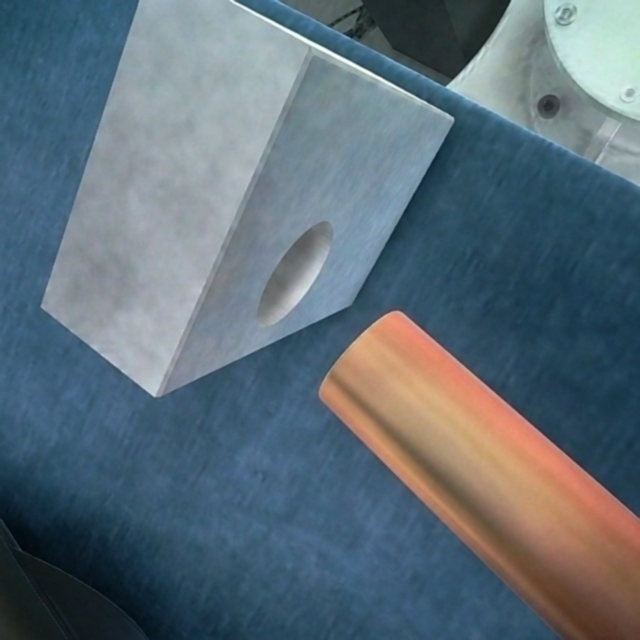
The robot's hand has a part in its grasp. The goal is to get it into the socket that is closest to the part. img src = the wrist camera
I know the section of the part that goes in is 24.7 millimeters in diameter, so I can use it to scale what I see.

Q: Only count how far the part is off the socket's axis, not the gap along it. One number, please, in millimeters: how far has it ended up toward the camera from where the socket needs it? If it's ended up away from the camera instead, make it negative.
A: -4 mm

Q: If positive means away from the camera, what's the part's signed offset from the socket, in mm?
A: +4 mm
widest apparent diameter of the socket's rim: 124 px
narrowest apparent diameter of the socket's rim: 39 px
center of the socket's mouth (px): [296, 275]
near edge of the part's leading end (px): [347, 347]
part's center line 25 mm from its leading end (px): [451, 440]
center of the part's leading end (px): [358, 353]

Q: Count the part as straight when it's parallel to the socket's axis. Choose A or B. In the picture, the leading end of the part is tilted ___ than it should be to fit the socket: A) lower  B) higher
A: B
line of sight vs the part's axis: 79°
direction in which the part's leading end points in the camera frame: [-0.70, -0.66, 0.28]
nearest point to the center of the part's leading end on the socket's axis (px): [373, 326]
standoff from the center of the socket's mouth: 19 mm
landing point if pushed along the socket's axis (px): [285, 302]
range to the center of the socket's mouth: 12.5 cm

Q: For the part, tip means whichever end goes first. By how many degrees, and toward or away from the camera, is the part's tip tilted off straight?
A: 2 degrees, away from the camera.

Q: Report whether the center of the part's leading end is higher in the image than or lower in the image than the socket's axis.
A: lower

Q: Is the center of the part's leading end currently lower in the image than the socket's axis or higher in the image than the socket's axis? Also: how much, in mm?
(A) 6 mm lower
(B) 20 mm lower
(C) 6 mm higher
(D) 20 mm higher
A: A
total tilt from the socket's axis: 8°
